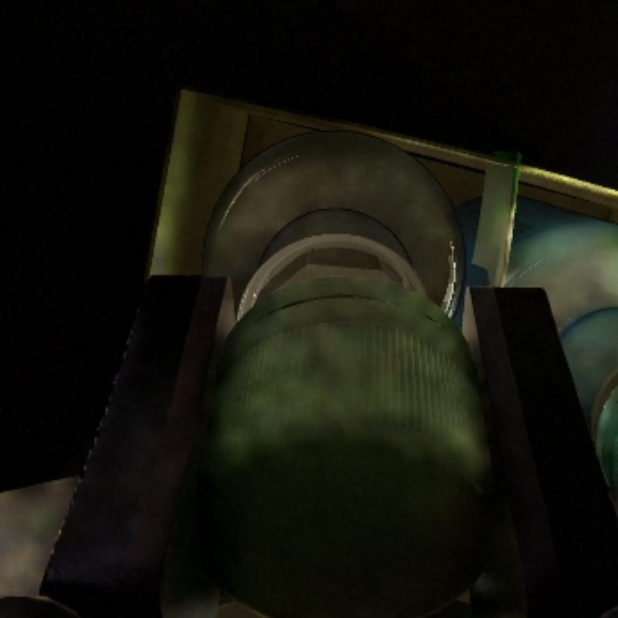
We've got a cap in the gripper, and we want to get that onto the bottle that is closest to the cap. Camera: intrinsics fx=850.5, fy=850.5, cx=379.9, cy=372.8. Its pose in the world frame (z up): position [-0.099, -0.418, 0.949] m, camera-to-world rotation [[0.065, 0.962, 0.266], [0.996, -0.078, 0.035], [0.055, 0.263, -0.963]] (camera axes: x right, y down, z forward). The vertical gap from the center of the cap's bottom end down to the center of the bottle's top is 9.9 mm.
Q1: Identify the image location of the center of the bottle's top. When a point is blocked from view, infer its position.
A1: [337, 356]

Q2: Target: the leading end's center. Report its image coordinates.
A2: [346, 384]

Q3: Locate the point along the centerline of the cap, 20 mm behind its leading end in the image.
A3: [345, 544]

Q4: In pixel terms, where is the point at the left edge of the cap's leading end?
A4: [217, 383]

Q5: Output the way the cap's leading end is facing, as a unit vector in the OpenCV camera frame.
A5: [-0.03, -0.62, 0.78]

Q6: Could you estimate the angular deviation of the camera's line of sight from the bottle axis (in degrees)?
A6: 14.1°

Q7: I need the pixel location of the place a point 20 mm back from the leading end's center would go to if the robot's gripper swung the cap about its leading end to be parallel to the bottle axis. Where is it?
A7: [351, 457]

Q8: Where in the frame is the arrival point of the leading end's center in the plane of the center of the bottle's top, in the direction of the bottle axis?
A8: [345, 358]

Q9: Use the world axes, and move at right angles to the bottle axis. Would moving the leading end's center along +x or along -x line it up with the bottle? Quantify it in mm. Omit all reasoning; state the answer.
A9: 0 mm

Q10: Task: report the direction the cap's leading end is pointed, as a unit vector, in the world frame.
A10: [-0.39, 0.05, -0.92]

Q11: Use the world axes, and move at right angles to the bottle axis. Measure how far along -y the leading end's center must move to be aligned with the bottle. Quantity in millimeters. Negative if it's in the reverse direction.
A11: +1

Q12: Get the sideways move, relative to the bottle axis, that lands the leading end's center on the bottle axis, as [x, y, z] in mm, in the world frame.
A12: [-0.4, -0.8, 0.0]

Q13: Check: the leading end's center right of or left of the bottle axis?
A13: right

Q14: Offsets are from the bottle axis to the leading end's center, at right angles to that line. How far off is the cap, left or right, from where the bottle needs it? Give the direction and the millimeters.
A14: 1 mm right

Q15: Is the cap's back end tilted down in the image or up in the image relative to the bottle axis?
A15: down

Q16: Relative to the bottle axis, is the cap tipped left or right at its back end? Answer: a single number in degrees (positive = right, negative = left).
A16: -1.4

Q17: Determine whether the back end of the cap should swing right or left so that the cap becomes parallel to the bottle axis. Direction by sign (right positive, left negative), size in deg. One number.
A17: +1.4

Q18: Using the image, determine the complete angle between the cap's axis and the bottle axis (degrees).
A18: 23.4°
